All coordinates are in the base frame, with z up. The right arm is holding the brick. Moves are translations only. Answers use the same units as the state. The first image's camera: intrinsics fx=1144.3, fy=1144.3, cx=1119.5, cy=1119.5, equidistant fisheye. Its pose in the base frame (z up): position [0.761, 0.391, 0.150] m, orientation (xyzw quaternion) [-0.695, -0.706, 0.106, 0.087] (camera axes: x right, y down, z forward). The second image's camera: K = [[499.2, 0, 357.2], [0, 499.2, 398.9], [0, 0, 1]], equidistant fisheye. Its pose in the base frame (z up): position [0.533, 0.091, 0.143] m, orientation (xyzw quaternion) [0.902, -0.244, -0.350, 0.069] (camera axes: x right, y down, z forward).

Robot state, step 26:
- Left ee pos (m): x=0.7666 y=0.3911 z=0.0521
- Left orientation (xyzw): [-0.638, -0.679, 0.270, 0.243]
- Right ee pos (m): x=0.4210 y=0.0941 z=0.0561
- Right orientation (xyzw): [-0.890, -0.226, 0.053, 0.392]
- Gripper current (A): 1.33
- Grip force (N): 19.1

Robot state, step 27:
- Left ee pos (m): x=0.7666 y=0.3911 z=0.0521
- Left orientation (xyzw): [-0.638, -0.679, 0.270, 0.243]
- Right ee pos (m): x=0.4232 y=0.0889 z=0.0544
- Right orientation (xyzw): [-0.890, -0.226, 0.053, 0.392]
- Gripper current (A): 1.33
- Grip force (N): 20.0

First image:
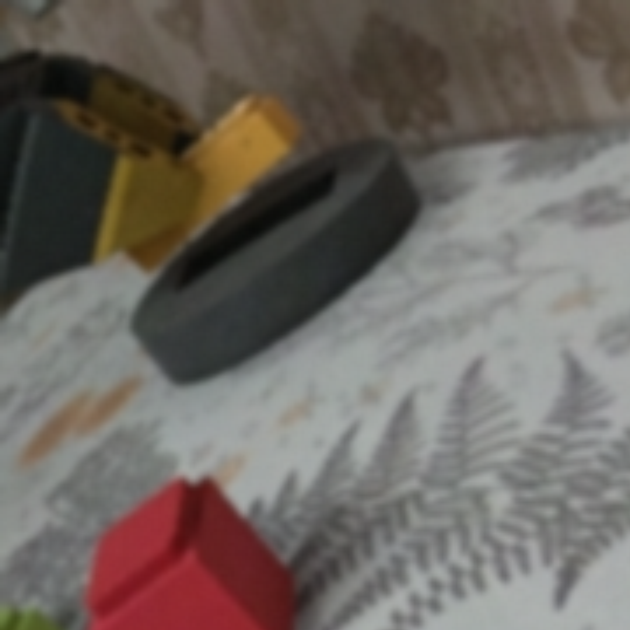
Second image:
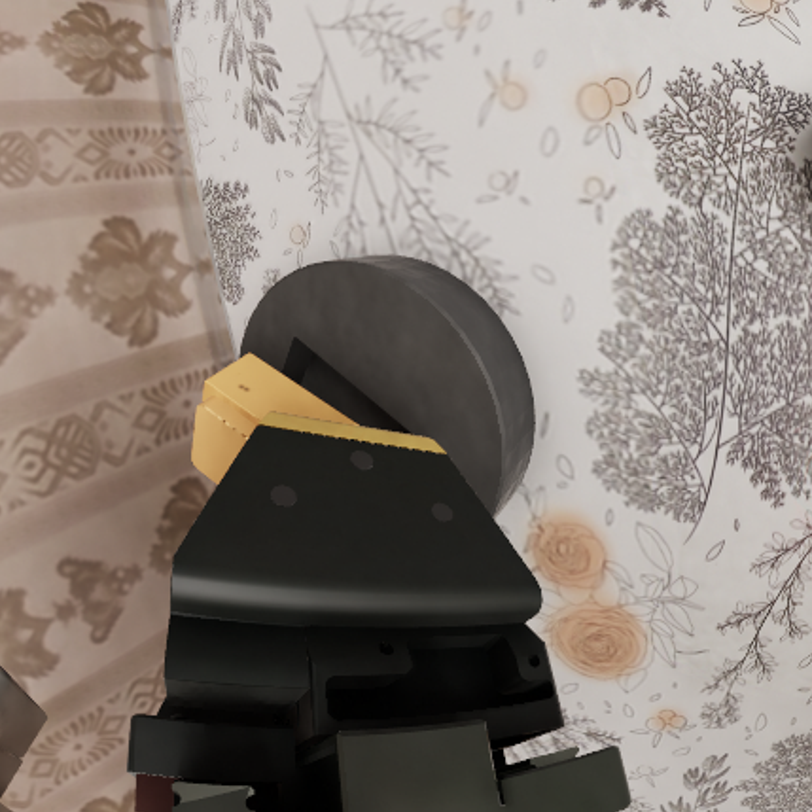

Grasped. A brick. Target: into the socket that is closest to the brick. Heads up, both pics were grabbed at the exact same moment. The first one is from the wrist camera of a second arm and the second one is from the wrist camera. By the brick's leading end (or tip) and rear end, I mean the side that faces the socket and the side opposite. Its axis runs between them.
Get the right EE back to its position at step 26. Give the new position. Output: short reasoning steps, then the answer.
Now at x=0.4232 y=0.0889 z=0.0544
Move by x=-0.0022 y=0.0052 z=0.0017
x: 0.4232 - 0.0022 = 0.4210
y: 0.0889 + 0.0052 = 0.0941
z: 0.0544 + 0.0017 = 0.0561
Answer: x=0.4210 y=0.0941 z=0.0561
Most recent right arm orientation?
[-0.890, -0.226, 0.053, 0.392]
